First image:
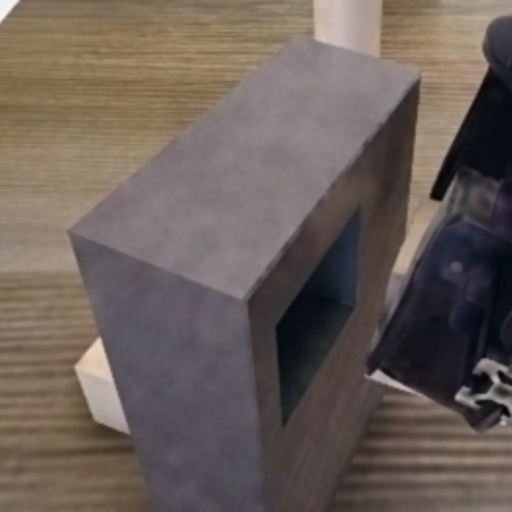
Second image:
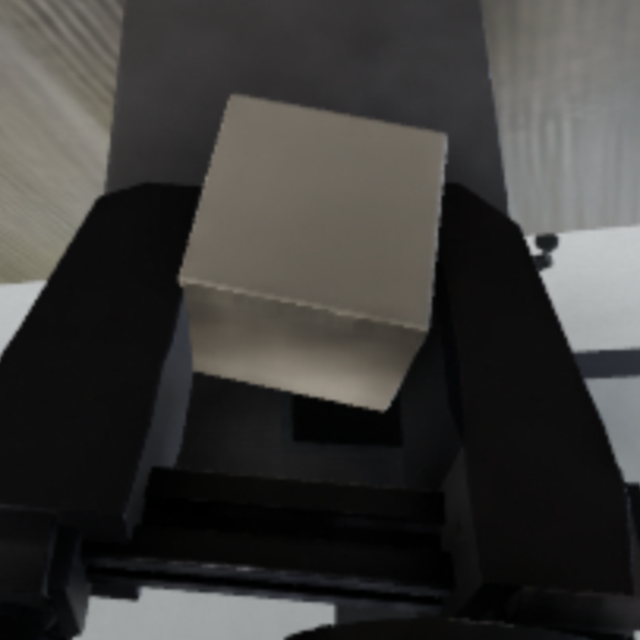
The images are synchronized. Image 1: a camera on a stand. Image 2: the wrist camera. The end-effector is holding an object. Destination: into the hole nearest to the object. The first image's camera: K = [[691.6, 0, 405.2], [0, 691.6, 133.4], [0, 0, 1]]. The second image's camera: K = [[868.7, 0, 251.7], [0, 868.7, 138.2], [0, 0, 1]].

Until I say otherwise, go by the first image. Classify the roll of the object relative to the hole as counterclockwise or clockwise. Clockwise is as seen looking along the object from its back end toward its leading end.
clockwise

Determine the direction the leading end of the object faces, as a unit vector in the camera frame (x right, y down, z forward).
[-0.95, -0.29, 0.11]

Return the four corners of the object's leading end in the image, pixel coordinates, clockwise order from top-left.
(423, 193), (397, 290), (362, 377), (391, 270)

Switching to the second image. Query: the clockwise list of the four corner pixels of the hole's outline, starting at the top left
(291, 244), (477, 258), (499, 451), (292, 442)

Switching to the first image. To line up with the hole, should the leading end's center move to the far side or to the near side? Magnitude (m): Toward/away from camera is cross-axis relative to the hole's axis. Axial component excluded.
near side, 0.0126 m

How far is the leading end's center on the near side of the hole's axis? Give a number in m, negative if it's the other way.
-0.0126

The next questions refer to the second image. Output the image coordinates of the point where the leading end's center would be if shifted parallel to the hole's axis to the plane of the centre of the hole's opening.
(290, 317)

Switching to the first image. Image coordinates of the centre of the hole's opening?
(322, 314)

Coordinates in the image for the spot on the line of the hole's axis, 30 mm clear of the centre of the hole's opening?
(468, 371)

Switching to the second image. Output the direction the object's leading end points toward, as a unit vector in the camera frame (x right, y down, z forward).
[-0.04, 0.56, 0.83]

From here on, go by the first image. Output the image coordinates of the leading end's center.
(394, 281)

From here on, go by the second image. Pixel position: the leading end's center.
(301, 301)

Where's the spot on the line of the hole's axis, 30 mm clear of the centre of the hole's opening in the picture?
(460, 283)

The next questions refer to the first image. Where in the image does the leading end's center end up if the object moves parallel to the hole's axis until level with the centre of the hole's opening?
(358, 268)

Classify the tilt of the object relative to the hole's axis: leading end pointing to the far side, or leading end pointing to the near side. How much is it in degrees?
near side, 9°

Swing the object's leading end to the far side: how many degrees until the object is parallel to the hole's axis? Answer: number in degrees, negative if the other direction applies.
+9

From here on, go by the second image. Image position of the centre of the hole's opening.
(391, 343)

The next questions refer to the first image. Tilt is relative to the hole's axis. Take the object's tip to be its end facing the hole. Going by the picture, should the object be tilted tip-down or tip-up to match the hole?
tip-up

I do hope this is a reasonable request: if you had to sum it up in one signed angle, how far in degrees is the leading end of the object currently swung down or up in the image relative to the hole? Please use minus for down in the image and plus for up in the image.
-2°
